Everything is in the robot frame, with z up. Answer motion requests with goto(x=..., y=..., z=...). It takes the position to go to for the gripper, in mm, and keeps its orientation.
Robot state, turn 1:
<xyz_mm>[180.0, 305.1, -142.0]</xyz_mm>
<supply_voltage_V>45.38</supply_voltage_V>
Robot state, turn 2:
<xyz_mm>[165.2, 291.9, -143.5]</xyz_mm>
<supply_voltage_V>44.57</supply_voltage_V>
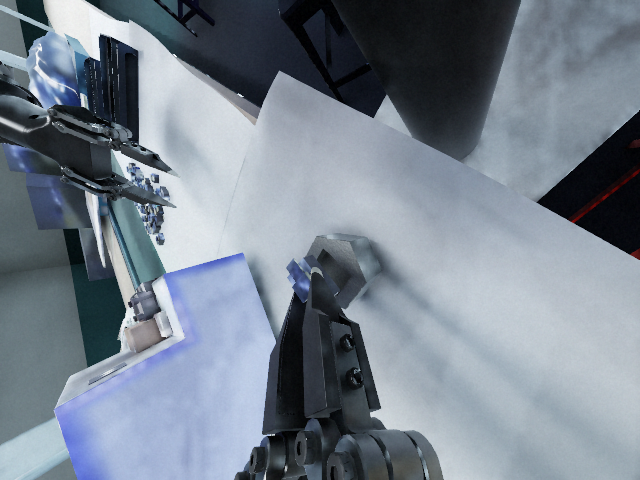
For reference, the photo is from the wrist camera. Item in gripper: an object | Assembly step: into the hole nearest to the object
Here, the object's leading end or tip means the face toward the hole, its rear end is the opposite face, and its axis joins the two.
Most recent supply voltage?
44.57 V

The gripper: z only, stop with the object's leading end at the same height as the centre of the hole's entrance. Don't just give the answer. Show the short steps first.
Now at [165.2, 291.9, -143.5]
Move by [0.0, 0.0, -18.3]
x: 165.2 + 0.0 = 165.2
y: 291.9 + 0.0 = 291.9
z: -143.5 - 18.3 = -161.8
Answer: goto(x=165.2, y=291.9, z=-161.8)

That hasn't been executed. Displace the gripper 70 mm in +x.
goto(x=235.2, y=291.9, z=-143.5)
